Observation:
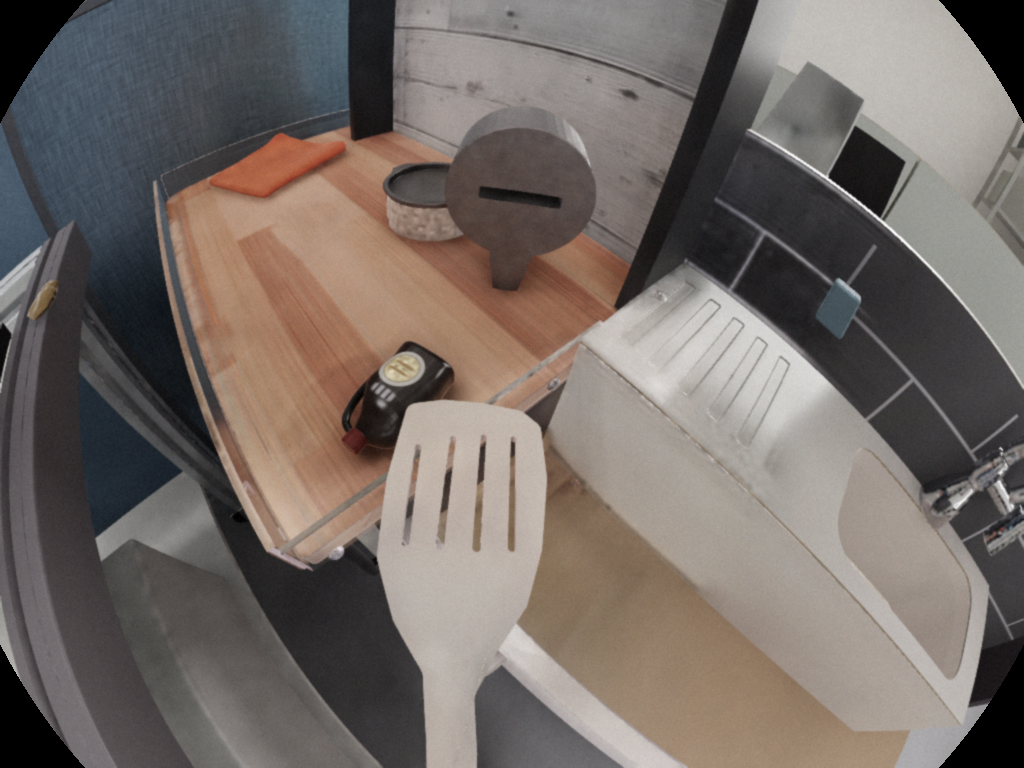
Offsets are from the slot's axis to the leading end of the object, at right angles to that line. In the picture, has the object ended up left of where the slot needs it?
Yes
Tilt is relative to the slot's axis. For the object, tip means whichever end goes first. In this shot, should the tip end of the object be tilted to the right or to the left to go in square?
It should be tilted to the right.
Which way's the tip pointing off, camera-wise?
Away from the camera.
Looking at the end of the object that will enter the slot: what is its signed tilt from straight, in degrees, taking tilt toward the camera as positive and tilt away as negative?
-11°
